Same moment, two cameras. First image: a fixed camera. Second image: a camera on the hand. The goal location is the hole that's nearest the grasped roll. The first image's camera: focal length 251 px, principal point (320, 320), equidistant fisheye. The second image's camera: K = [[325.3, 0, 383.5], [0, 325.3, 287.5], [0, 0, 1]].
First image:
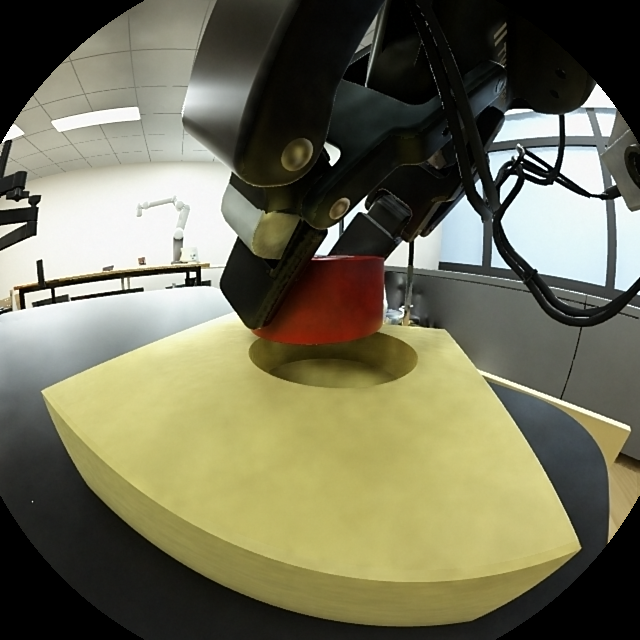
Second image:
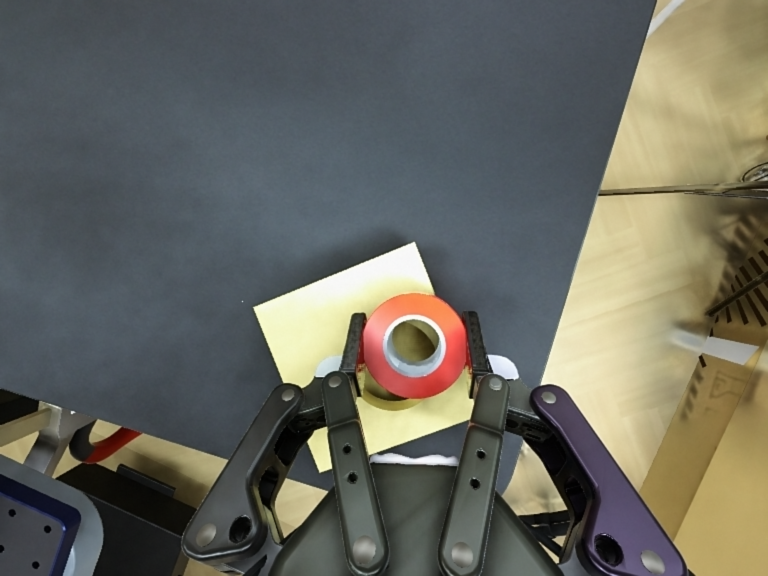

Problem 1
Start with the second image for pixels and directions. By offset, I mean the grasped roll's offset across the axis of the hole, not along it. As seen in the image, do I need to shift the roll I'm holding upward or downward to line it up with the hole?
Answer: downward

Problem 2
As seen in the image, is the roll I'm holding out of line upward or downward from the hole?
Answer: upward

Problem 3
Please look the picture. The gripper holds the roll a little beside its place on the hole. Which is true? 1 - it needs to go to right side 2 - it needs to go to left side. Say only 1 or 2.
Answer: 2

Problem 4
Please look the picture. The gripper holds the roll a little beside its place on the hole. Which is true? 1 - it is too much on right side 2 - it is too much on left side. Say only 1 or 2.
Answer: 1

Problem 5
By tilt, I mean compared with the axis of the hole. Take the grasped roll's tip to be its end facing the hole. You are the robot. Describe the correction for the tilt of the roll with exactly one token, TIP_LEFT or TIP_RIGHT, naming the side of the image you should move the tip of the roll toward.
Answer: TIP_LEFT
